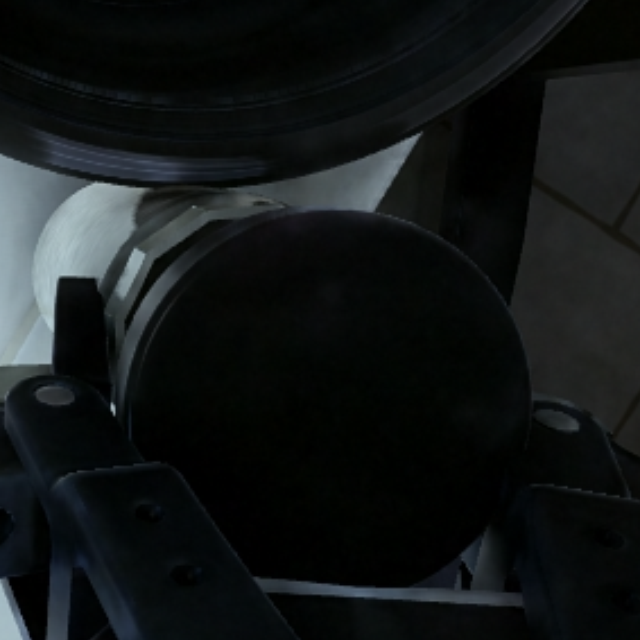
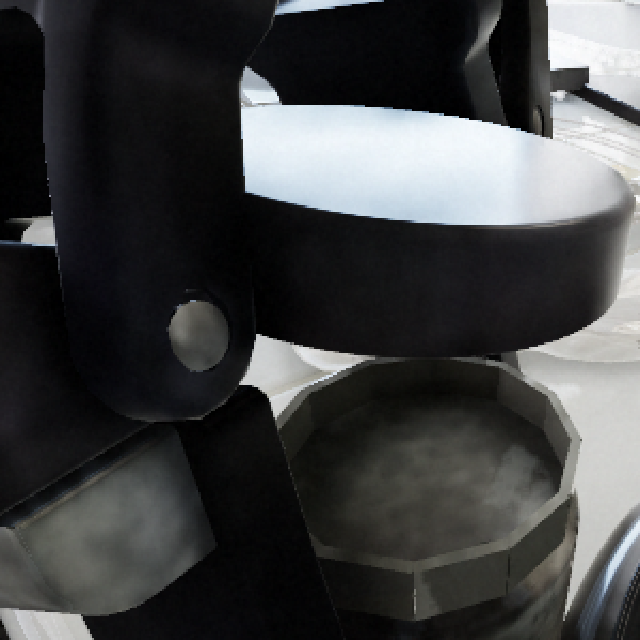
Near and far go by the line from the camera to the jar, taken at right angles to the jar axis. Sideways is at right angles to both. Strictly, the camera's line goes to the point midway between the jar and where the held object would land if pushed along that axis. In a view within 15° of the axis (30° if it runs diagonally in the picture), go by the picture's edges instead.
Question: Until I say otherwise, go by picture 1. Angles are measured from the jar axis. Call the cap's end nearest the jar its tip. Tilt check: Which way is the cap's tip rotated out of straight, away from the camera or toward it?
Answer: The tip is rotated 5.3° away from the camera.
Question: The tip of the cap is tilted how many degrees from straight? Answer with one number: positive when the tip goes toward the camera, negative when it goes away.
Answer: -5.3°
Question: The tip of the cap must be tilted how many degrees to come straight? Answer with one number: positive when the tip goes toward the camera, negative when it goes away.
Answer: +5.3°
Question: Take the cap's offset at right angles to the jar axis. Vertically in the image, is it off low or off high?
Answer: Low
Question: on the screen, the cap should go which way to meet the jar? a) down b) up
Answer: b
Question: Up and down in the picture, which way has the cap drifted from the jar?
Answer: Down
